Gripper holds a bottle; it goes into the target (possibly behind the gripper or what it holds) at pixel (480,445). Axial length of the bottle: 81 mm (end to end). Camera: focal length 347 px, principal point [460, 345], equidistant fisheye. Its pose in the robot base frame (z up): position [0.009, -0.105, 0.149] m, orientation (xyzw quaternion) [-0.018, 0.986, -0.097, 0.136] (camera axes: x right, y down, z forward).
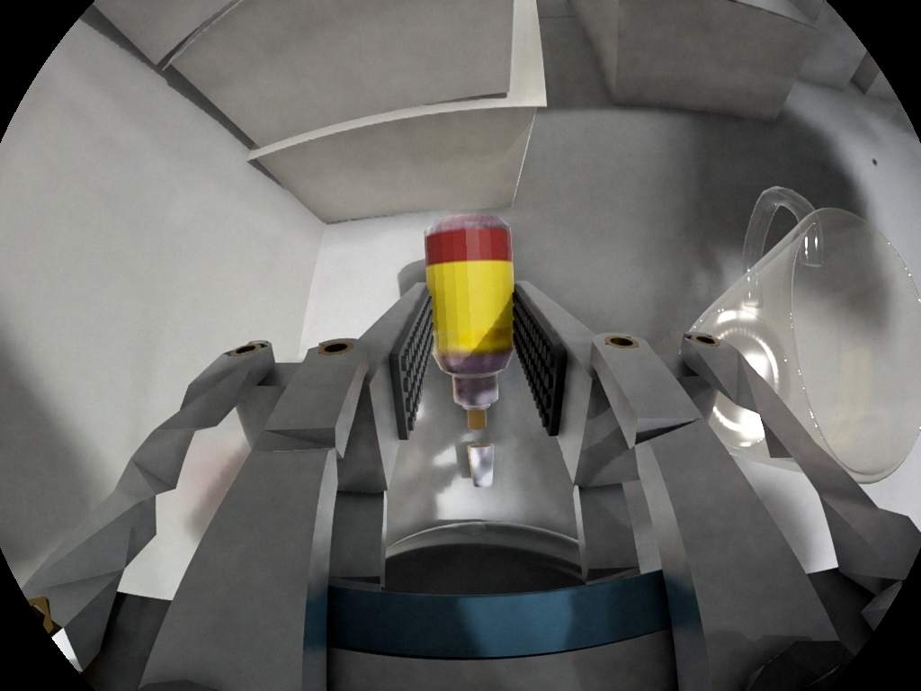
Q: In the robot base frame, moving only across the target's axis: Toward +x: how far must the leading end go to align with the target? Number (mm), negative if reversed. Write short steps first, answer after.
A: Move to the right ≈ 0.9 mm, along [-0.97, -0.11, -0.22]
Move away from the viewer ≈ -2.6 mm, along [0.22, -0.06, -0.97]
x: 0.9 × -0.97 + -2.6 × 0.22 = -1.4 mm
So: -1.4

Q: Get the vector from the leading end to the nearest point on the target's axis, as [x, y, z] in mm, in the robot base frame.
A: [-1.5, 0.1, 2.4]

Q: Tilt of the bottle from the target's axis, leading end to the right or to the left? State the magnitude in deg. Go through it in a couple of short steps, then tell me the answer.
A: Leading end at [477, 426]
50 mm back along its center line: [471, 301]
If it were straight, that would be at [470, 305]
The difference has a component of 1.5 px to the right
At about 2.52 px/mm, that's 1.5 / 2.52 = 0.6 mm
Its rear end leans asin(0.6 / 50) = 1° that way, so its leading end points to the left
So: left, 1°

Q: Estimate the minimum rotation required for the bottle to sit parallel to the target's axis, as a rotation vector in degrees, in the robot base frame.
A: [15, 2, 4]

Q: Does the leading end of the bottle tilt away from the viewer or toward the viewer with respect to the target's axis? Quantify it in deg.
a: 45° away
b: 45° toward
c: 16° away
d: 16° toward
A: c

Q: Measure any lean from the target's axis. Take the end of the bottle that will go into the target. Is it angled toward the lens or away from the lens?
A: Away from the lens

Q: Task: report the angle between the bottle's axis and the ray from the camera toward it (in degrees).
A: 68°

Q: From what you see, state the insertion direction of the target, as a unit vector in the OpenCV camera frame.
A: [0.06, 0.99, -0.13]

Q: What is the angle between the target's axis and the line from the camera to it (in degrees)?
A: 81°

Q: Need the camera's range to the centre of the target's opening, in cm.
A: 14.0 cm

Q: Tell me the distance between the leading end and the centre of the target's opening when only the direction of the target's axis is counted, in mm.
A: 7.6 mm

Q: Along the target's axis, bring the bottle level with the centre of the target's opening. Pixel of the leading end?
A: [478, 444]
